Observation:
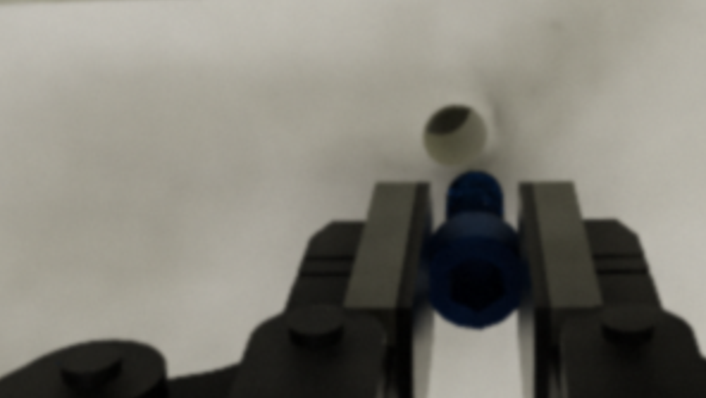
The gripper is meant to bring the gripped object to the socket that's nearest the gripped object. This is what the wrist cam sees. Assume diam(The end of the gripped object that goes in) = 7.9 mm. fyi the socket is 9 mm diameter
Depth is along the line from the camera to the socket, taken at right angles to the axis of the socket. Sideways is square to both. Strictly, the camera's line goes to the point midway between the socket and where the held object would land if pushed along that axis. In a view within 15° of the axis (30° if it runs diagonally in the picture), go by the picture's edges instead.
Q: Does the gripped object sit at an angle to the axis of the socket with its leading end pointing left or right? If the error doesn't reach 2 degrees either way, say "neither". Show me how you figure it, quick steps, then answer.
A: Leading end at [474, 195]
20 mm back along its center line: [475, 255]
If it were straight, that would be at [502, 254]
The difference has a component of 24.7 px left
At about 7.98 px/mm, that's 24.7 / 7.98 = 3.1 mm
Its tail end leans asin(3.1 / 20) = 9° that way, so its leading end points right
Final answer: right
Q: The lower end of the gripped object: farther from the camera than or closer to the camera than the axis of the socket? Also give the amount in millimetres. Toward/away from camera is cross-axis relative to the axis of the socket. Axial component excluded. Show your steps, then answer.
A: Leading end at [474, 195], socket at [455, 136]
Gap along the axis ≈ 3.7 mm
Pushed straight in, it lands at [470, 185]
Its miss has a component of 51.3 px farther from the camera
Scale that way ≈ 6.47 px/mm
Offset = 51.3 / 6.47 = 7.9 mm
Final answer: farther, 7.9 mm
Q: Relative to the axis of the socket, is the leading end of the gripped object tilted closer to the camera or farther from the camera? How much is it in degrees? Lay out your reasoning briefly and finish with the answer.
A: Leading end at [474, 195]
20 mm back along its center line: [475, 255]
If it were straight, that would be at [502, 254]
The difference has a component of 9.4 px closer to the camera
At about 7.13 px/mm, that's 9.4 / 7.13 = 1.3 mm
Its tail end leans asin(1.3 / 20) = 4° that way, so its leading end points farther from the camera
Final answer: farther, 4 degrees
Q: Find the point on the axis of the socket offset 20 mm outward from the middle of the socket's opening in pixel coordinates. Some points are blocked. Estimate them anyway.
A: [480, 187]
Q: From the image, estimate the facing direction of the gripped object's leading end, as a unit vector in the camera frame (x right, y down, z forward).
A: [-0.05, -0.27, 0.96]
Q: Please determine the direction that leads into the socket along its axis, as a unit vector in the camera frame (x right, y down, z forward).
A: [-0.22, -0.27, 0.94]
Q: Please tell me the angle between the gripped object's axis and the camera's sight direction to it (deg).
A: 22 degrees
